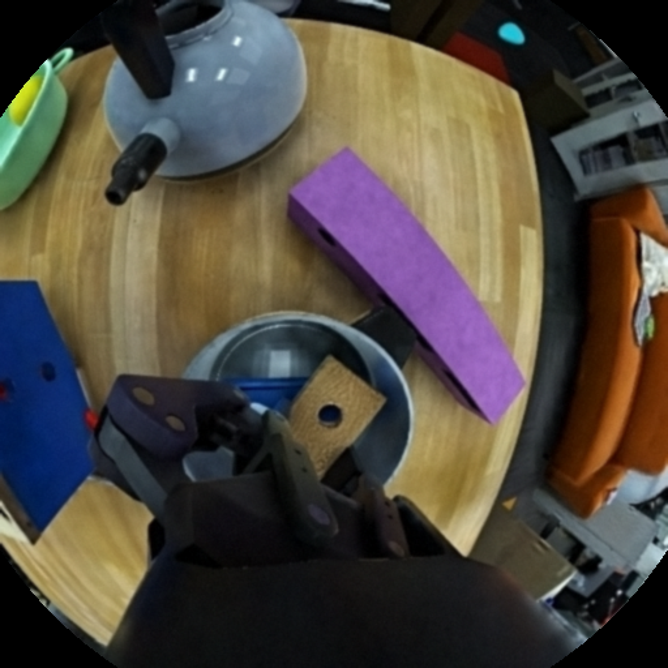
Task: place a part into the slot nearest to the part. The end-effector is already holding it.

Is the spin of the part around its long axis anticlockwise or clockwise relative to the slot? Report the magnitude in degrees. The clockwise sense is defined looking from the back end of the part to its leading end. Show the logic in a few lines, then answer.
Across its leading end, its midline runs from (329, 354) to (385, 396)
Matched to the slot, that would run from (330, 354) to (383, 395)
So it's rolled about 10° anticlockwise
Answer: 10° anticlockwise
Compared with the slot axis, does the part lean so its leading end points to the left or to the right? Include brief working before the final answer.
Leading end at (358, 376)
30 mm back along its center line: (325, 418)
If it were straight, that would be at (320, 414)
The difference has a component of 6.2 px to the right
At about 1.78 px/mm, that's 6.2 / 1.78 = 3.5 mm
Its back end leans asin(3.5 / 30) = 7° that way, so its leading end points to the left
Answer: left
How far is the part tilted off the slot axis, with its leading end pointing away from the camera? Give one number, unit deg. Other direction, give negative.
+1
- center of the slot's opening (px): (407, 324)
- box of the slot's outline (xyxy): [380, 298, 432, 350]
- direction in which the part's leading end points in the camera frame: [0.61, -0.79, 0.06]
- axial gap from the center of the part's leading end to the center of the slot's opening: 40.9 mm
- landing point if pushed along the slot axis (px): (408, 323)
